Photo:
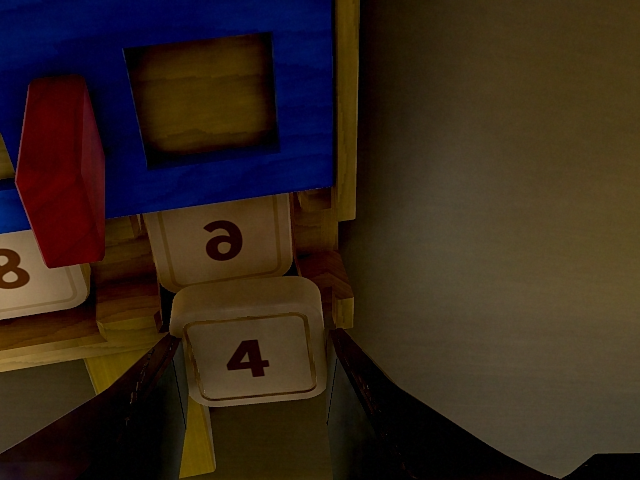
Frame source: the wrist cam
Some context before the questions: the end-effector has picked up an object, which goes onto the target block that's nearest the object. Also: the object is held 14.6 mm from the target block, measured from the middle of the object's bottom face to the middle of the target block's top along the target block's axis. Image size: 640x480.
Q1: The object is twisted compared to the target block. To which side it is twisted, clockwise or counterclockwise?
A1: Counterclockwise
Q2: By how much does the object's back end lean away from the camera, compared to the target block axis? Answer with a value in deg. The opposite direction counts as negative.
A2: -2
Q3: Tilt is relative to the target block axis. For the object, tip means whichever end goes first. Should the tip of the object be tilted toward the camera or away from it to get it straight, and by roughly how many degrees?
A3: Toward the camera, 2°
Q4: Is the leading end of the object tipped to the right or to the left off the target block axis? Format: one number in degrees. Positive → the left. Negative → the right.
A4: -9
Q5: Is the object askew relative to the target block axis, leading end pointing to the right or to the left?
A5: Right
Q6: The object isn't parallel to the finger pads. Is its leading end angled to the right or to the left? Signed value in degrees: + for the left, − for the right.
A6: 1
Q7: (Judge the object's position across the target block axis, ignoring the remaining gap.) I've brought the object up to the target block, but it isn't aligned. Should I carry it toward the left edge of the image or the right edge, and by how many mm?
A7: The left edge, 2.8 mm
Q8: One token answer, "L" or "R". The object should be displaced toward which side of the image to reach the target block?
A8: L
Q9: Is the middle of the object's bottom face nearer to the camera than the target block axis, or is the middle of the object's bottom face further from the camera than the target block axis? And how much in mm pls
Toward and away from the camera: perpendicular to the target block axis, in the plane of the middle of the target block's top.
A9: Further, 11.5 mm
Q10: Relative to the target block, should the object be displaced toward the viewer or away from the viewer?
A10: Toward the viewer
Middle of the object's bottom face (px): x=252, y=329
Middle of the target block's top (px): x=222, y=240
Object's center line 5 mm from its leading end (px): x=252, y=349
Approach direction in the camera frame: [-0.20, -0.66, 0.72]
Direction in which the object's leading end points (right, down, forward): [-0.05, -0.65, 0.76]
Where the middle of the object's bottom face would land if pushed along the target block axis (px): x=243, y=278
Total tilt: 9 degrees
